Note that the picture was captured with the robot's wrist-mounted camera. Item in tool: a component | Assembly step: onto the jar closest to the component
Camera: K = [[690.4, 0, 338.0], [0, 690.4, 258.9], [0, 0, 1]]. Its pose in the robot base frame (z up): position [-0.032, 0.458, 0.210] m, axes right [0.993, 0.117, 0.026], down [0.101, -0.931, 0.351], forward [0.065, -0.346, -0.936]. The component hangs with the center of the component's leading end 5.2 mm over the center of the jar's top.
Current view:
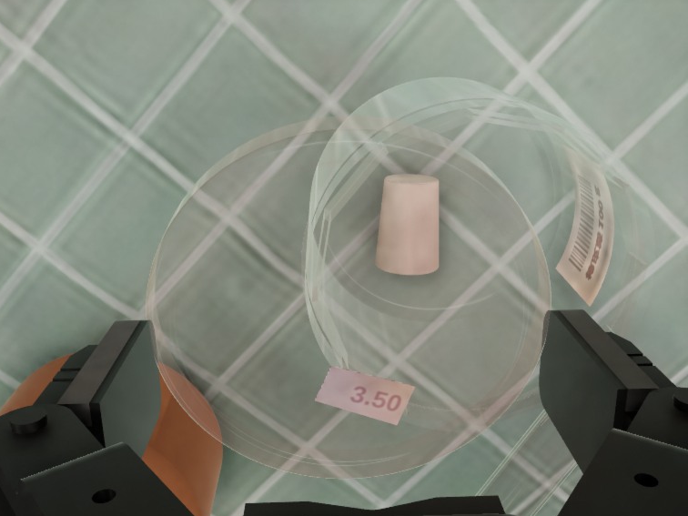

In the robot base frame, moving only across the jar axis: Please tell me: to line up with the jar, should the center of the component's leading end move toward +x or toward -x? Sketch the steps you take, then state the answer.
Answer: Move to the right ≈ 28.8 mm, along [0.90, 0.43, 0.00]
Move further from the camera ≈ 7.4 mm, along [0.43, -0.90, 0.00]
x: 28.8 × 0.9 + 7.4 × 0.43 = 29.1 mm
=> +x

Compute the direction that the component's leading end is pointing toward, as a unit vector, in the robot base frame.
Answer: [-0.02, 0.11, -0.99]

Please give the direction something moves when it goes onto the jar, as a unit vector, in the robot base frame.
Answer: [0.00, 0.00, -1.00]

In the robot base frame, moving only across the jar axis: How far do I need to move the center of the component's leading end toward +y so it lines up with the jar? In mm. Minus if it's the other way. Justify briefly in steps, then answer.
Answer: Move to the right ≈ 28.8 mm, along [0.90, 0.43, 0.00]
Move further from the camera ≈ 7.4 mm, along [0.43, -0.90, 0.00]
y: 28.8 × 0.43 + 7.4 × -0.9 = 5.7 mm
=> 5.7

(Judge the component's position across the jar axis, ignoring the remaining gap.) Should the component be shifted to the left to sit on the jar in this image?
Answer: No

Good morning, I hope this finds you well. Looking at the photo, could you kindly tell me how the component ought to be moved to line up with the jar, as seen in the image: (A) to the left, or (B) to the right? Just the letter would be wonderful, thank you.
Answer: B

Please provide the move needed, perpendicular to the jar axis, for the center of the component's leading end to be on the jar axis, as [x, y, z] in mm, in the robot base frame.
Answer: [29.2, 5.7, 0.0]

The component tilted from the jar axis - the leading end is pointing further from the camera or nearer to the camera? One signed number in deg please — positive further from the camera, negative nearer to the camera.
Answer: -6

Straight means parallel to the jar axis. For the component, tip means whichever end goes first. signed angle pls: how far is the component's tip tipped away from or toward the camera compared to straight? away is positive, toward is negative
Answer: -6°

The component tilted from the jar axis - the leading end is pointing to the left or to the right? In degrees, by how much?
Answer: 2° right

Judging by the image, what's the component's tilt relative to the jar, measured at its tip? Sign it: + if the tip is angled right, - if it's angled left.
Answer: 2°

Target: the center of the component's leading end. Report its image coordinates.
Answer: [348, 303]

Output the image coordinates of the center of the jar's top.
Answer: [479, 283]

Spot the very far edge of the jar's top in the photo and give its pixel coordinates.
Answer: [518, 419]

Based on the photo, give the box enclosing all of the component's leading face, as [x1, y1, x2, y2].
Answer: [155, 115, 537, 450]

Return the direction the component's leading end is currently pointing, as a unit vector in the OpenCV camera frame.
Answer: [-0.03, -0.45, 0.89]

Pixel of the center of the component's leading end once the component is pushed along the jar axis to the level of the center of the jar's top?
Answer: [347, 294]

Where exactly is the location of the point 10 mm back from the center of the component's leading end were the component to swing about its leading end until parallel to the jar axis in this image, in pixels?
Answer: [349, 323]
